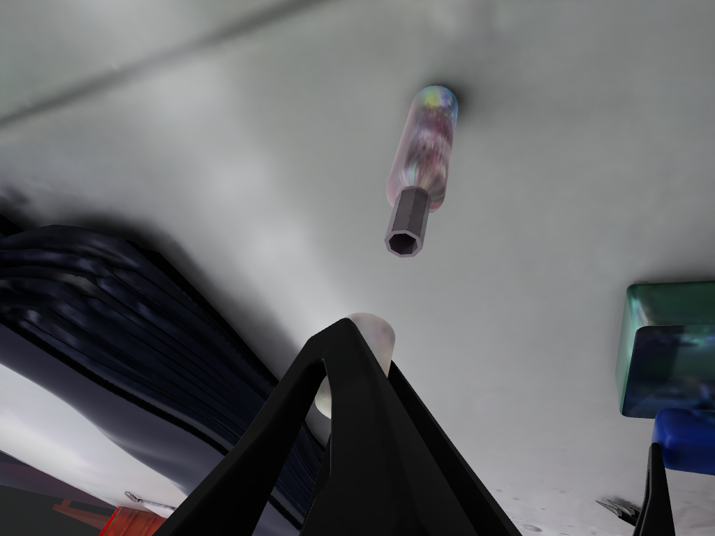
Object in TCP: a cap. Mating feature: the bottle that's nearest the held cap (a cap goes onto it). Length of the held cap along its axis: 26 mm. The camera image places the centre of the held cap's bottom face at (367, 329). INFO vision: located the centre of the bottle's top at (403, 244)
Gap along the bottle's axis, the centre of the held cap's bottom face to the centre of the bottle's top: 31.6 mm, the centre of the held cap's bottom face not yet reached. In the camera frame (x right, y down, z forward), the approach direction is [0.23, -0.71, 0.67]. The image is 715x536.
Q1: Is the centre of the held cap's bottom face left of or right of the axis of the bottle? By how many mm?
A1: Left, 4.2 mm
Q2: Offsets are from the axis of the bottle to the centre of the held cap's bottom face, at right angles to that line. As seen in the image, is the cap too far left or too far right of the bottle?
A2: Too far left
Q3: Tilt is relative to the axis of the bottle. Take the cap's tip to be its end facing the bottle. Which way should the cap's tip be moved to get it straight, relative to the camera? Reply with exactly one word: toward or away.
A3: toward
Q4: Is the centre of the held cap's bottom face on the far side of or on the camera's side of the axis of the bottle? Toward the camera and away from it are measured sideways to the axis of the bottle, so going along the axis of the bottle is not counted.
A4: Far side
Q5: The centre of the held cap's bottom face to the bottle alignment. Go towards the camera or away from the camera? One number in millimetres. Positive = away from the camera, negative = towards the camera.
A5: -6.6
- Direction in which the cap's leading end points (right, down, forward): [0.23, -0.67, 0.71]
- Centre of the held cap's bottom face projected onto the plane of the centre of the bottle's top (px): (387, 255)
